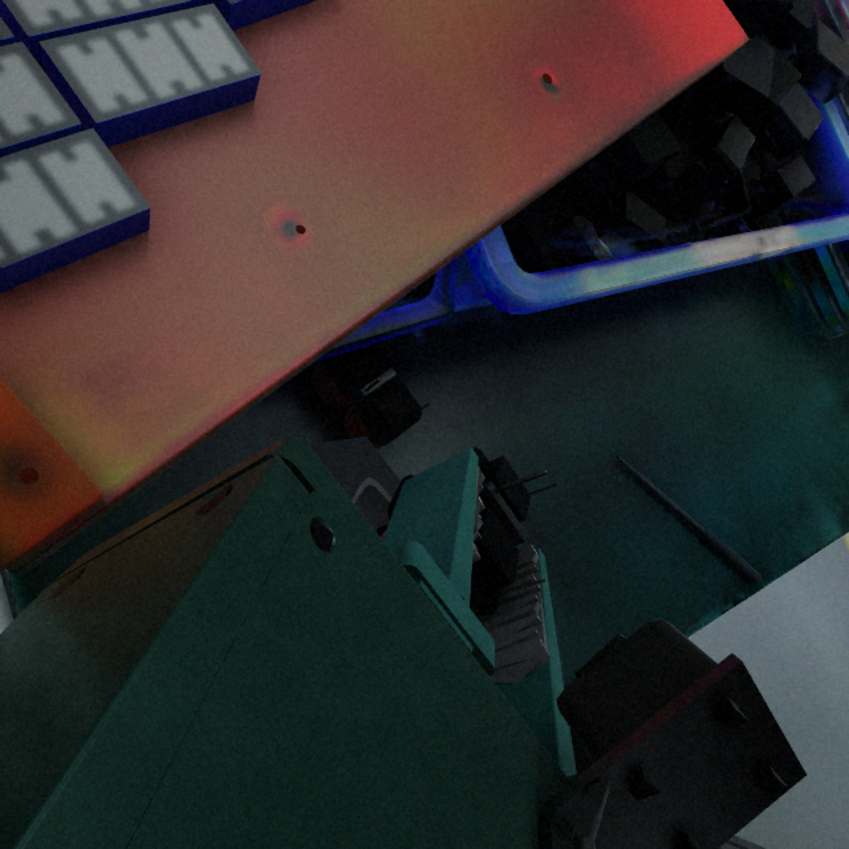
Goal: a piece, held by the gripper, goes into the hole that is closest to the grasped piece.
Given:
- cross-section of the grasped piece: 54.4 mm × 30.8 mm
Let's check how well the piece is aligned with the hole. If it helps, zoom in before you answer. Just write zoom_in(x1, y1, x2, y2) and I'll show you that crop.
zoom_in(280, 410, 650, 780)
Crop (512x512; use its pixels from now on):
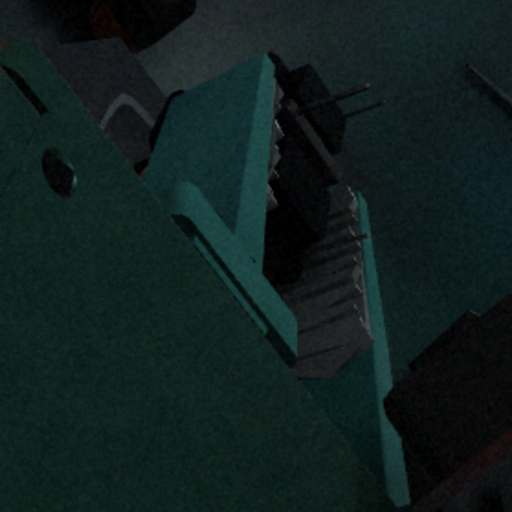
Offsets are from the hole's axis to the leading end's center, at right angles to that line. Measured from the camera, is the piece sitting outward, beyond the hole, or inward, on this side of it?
Inward
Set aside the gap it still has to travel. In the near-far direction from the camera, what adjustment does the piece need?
Move it farther from the camera.
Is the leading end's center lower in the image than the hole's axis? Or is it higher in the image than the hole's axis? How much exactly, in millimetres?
lower, 2 mm
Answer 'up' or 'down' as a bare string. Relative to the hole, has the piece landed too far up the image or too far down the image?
down
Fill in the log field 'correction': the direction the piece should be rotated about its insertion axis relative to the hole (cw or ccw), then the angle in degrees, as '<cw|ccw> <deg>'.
ccw 2
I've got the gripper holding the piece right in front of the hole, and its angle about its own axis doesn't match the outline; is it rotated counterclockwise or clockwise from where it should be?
It's rotated 2° clockwise from where it should be.
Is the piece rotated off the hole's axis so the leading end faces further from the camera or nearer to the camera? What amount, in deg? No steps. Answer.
further, 1 degree
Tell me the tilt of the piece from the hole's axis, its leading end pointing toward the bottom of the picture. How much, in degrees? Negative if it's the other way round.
-1
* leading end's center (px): (177, 193)
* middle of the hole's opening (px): (127, 204)
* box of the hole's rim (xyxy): [55, 105, 182, 322]
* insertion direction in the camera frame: [-0.80, 0.39, 0.46]
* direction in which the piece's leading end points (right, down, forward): [-0.79, 0.38, 0.48]
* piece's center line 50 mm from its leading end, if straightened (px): (365, 124)
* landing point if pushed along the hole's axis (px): (122, 214)
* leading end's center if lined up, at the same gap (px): (181, 184)
